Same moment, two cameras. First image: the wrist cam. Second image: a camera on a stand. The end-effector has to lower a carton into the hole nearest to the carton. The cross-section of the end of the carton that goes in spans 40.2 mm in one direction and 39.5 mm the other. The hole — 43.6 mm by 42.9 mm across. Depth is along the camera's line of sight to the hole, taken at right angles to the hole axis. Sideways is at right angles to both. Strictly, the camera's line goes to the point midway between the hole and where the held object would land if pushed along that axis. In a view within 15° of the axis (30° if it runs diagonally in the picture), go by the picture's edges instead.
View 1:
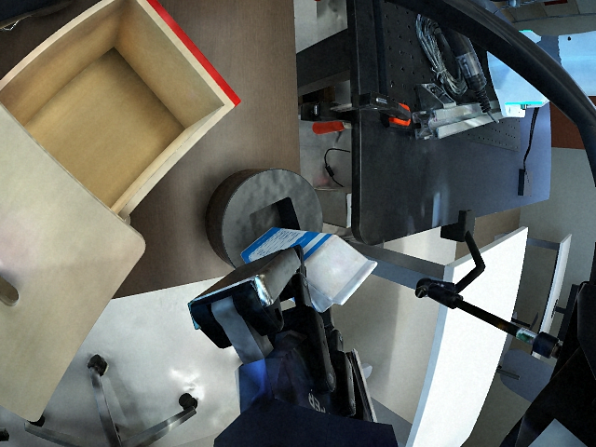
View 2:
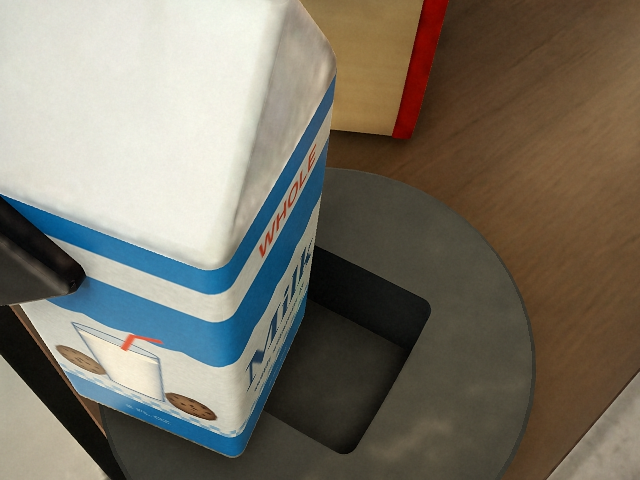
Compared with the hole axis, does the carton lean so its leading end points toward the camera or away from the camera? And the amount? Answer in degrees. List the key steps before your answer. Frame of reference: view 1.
Leading end at (267, 257)
50 mm back along its center line: (302, 267)
If it were straight, that would be at (299, 273)
The difference has a component of 0.6 px away from the camera
At about 1.08 px/mm, that's 0.6 / 1.08 = 0.6 mm
Its back end leans asin(0.6 / 50) = 1° that way, so its leading end points toward the camera
=> Toward, 1 degree
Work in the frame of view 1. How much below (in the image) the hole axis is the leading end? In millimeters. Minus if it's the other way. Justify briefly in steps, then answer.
Leading end at (267, 257), hole at (277, 227)
Gap along the axis ≈ 4.2 mm
Pushed straight in, it lands at (264, 256)
Its miss has a component of 31.2 px down in the image
Scale that way ≈ 1.15 px/mm
Offset = 31.2 / 1.15 = 27.1 mm
=> +27.1
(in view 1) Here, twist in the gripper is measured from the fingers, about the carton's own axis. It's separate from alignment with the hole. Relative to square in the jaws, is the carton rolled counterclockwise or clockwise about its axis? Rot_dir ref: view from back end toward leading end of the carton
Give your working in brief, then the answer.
Across its leading end, its midline runs from (250, 271) to (282, 243)
Square in the fingers, that would run from (250, 272) to (282, 243)
So it's rolled about 2° clockwise
=> Clockwise
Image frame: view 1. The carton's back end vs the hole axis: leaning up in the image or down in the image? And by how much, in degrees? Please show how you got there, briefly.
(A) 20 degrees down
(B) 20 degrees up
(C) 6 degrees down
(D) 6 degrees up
Leading end at (267, 257)
50 mm back along its center line: (302, 267)
If it were straight, that would be at (299, 273)
The difference has a component of 7.6 px up in the image
At about 1.37 px/mm, that's 7.6 / 1.37 = 5.5 mm
Its back end leans asin(5.5 / 50) = 6° that way, so its leading end points down in the image
=> D
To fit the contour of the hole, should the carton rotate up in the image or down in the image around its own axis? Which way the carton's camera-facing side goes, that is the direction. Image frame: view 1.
Up
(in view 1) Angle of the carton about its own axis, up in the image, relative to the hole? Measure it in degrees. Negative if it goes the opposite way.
-10
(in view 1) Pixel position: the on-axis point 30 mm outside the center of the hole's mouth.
(295, 233)
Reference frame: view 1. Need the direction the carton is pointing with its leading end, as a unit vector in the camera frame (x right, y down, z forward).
[-0.60, -0.05, 0.80]
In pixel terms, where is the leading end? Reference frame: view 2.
(196, 350)
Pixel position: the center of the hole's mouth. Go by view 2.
(314, 333)
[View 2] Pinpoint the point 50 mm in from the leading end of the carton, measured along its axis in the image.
(172, 221)
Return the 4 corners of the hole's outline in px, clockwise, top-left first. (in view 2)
(285, 230), (438, 304), (349, 461), (185, 363)
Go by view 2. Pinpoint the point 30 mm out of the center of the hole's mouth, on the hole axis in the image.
(308, 268)
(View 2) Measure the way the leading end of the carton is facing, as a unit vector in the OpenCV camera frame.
[-0.08, 0.56, 0.82]
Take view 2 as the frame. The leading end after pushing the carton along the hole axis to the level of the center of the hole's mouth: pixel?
(199, 358)
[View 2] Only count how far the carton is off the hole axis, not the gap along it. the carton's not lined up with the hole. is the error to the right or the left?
to the left
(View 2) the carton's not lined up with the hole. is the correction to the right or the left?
to the right
